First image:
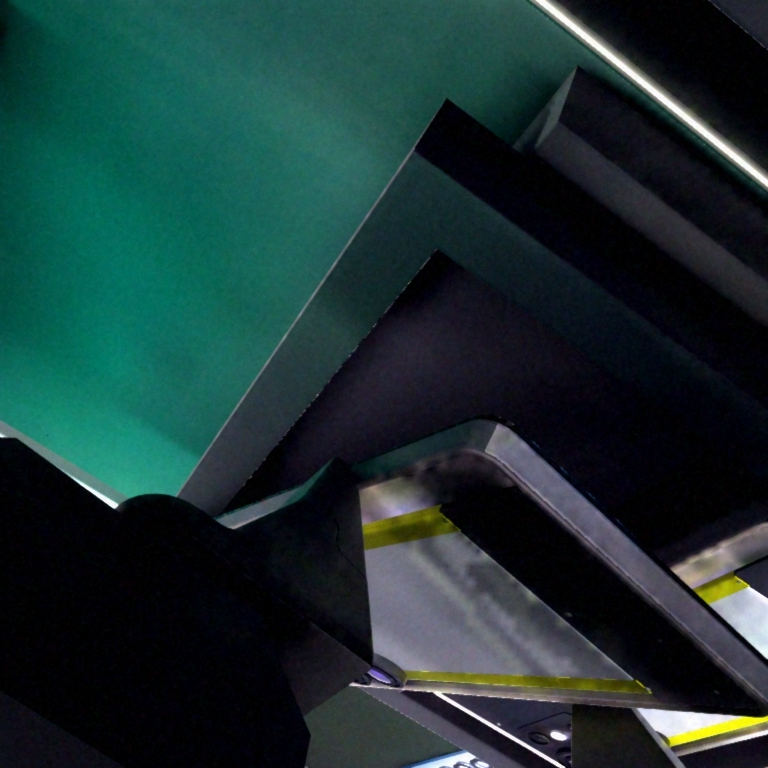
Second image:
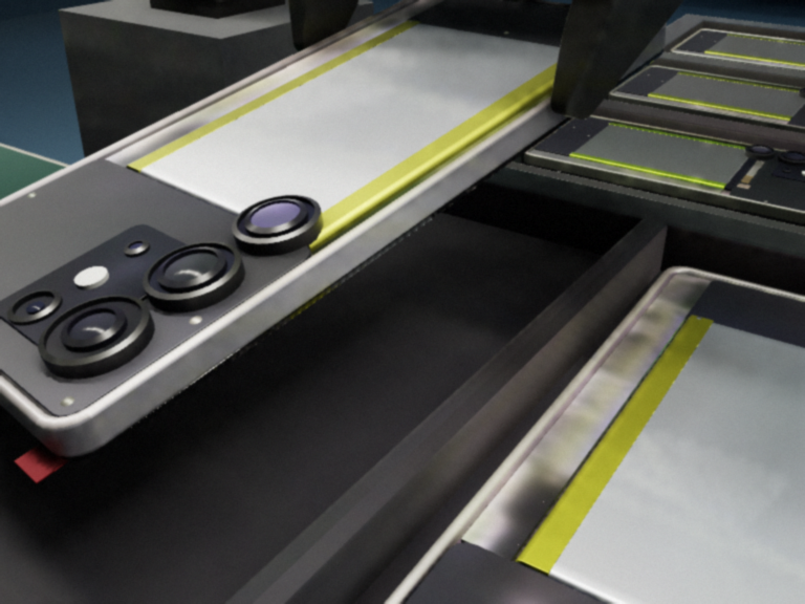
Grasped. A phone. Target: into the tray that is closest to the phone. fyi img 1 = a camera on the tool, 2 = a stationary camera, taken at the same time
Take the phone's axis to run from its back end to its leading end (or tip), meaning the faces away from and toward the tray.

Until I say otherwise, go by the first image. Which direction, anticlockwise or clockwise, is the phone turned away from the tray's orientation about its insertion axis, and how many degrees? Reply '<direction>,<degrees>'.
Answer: clockwise,10
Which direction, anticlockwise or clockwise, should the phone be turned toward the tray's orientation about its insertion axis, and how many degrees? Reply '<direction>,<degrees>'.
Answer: anticlockwise,10
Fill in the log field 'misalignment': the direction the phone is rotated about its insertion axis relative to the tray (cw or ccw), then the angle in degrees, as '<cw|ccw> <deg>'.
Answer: cw 10
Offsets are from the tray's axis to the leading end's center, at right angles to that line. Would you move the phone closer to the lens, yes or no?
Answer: No
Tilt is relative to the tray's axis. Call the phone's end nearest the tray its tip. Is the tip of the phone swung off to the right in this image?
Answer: Yes.
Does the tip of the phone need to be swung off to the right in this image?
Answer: No.
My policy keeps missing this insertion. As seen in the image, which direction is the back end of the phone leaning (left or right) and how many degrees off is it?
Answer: Left, 7 degrees
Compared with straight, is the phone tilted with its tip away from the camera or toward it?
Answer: It's tilted with its tip toward the camera.
